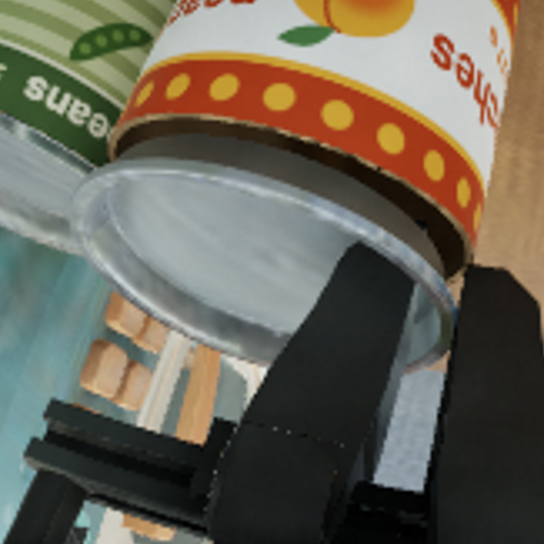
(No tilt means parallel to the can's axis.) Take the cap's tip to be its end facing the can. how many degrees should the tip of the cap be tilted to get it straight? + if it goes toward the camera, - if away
+9.1°
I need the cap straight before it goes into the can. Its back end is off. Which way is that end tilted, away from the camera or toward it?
Toward the camera.
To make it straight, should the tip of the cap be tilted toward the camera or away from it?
The tip should be tilted 9.1° toward the camera.
